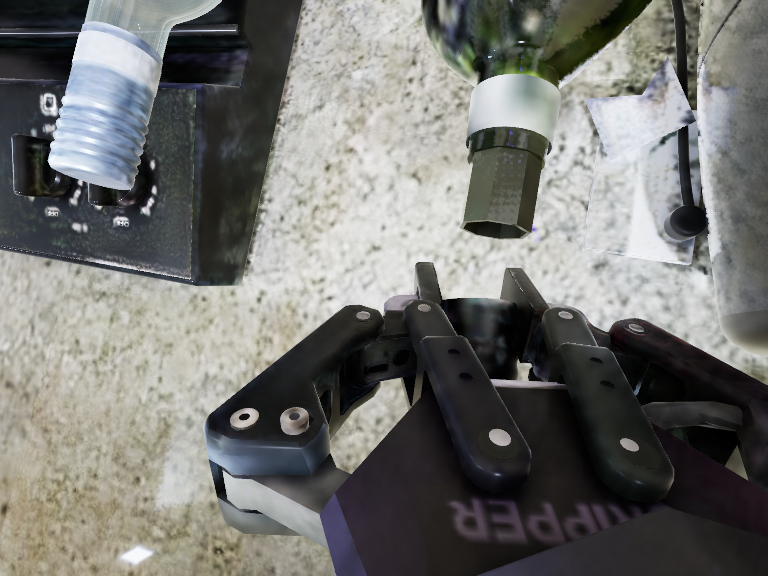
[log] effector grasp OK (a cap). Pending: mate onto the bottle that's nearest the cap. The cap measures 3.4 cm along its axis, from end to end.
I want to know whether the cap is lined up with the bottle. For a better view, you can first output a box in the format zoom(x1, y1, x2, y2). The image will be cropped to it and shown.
zoom(340, 170, 570, 400)
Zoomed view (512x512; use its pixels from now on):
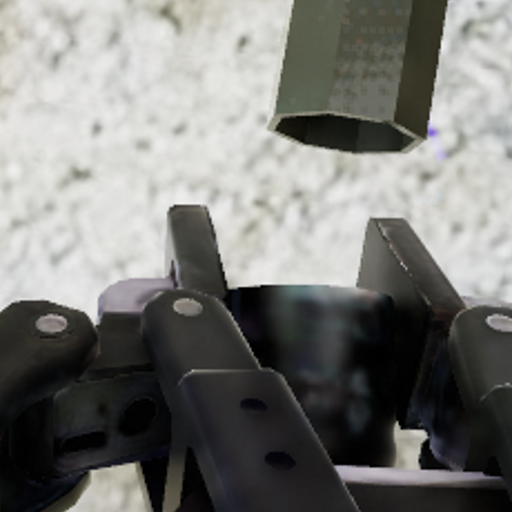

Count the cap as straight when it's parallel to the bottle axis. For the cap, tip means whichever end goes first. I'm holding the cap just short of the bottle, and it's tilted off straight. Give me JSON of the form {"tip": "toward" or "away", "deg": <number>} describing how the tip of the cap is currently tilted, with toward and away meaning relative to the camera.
{"tip": "away", "deg": 5}

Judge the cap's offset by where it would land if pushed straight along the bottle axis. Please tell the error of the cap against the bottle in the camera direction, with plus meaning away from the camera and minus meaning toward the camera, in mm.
+8 mm

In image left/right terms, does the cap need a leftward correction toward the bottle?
No

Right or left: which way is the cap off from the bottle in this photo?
It's off to the left.

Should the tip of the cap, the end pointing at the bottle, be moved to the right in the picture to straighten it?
Yes

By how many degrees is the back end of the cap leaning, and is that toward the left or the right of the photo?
9°, toward the right.
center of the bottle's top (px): [343, 134]
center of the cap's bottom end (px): [297, 301]
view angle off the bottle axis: 75 degrees
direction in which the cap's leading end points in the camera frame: [0.04, -0.98, 0.20]
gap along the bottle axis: 27 mm
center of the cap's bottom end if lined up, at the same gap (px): [315, 299]
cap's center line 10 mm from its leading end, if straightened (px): [288, 359]
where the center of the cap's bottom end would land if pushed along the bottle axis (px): [323, 144]
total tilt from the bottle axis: 11 degrees
